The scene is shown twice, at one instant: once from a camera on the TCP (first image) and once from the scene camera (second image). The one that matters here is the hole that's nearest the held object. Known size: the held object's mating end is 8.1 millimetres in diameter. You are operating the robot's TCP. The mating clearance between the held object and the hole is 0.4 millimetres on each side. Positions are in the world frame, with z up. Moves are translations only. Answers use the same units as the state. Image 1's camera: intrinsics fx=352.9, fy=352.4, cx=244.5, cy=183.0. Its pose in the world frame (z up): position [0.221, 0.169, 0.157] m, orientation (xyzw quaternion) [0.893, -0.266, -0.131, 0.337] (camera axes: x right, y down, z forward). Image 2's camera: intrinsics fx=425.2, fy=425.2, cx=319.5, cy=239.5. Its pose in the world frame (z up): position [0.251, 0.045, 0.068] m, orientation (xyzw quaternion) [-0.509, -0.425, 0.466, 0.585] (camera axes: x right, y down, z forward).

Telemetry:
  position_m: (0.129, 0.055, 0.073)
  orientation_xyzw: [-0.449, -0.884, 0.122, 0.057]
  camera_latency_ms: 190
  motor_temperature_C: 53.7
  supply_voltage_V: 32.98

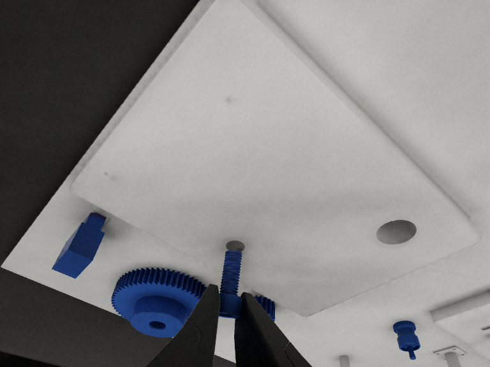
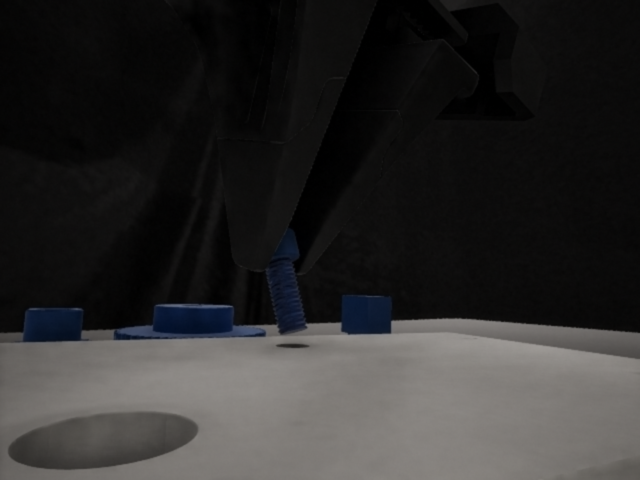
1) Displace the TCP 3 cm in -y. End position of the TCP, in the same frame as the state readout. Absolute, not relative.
(0.129, 0.025, 0.073)

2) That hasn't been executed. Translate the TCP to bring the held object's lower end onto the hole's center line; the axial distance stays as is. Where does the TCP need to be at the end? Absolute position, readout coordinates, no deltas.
(0.129, 0.055, 0.073)
